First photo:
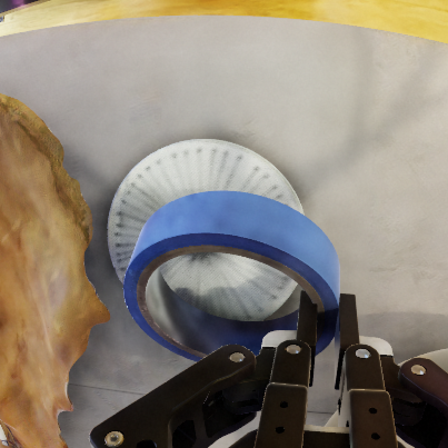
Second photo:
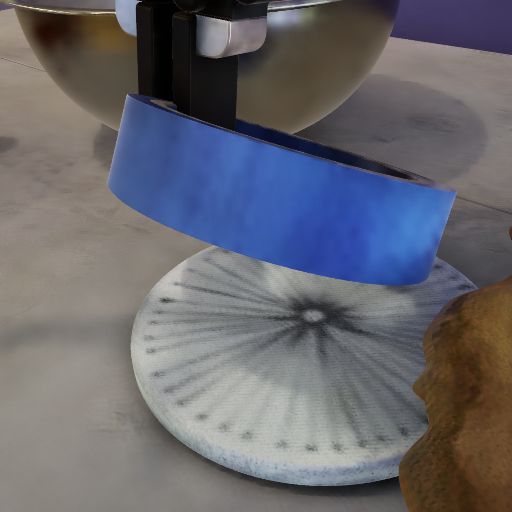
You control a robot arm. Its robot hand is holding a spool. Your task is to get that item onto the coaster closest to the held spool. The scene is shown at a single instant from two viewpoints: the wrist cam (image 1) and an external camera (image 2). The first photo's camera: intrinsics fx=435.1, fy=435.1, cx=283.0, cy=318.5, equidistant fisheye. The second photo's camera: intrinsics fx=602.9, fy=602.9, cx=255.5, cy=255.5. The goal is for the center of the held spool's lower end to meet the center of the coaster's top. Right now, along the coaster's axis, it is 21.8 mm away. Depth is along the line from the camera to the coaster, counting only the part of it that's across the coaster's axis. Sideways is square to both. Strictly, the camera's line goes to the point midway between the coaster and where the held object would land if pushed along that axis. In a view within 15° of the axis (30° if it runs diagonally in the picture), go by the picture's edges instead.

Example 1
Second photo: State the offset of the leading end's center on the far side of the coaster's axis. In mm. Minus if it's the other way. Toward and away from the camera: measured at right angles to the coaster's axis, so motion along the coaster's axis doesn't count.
16.4

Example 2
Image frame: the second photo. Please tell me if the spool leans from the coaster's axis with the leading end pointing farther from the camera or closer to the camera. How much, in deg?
19.2° closer

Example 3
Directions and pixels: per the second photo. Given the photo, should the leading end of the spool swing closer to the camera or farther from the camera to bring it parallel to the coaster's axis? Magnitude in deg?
19.2° farther

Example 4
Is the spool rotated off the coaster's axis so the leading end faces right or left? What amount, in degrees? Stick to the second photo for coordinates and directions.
17.2° left

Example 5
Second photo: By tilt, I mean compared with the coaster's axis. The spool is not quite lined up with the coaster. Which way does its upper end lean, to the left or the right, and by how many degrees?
To the right, 17.2°
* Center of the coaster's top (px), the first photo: (202, 244)
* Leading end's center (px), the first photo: (236, 273)
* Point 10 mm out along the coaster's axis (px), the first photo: (198, 251)
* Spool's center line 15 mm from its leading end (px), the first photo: (231, 298)
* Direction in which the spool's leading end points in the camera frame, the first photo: [0.09, -0.81, 0.58]
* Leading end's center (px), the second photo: (270, 222)
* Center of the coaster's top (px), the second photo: (313, 316)
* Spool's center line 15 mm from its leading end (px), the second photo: (284, 172)
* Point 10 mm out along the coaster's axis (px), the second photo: (314, 287)
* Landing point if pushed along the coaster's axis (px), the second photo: (271, 283)
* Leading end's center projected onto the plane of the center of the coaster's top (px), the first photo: (241, 256)

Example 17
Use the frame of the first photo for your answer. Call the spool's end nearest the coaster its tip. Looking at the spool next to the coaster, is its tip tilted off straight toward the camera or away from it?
Its tip is tilted off toward the camera.

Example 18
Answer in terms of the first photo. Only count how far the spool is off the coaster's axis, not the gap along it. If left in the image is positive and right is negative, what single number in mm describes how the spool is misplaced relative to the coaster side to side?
-20.3 mm

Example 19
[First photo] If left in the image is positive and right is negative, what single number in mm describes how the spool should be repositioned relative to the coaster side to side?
+20.3 mm
